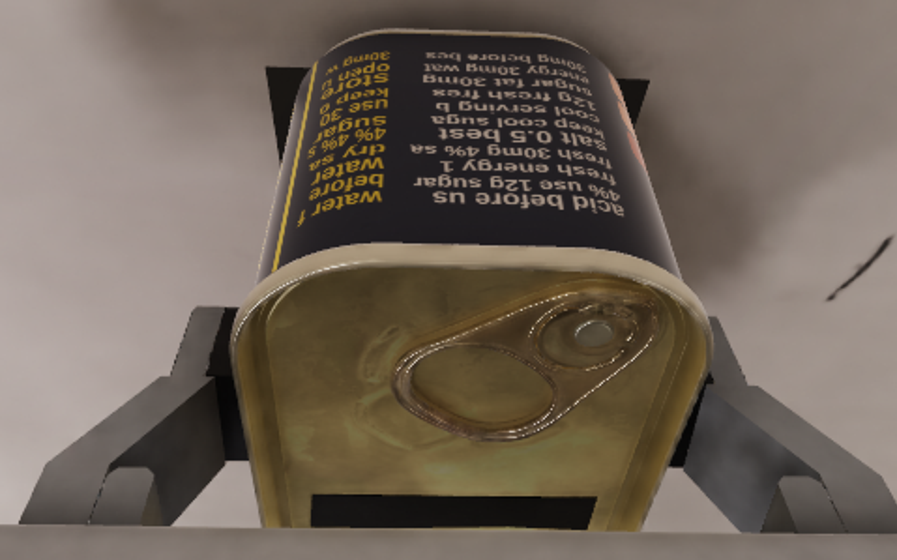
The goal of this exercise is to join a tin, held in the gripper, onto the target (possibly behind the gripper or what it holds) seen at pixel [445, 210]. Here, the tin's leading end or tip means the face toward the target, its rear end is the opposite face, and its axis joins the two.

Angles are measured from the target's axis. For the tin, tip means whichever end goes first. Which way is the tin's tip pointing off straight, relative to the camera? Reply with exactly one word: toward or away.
away

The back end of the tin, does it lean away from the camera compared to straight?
No
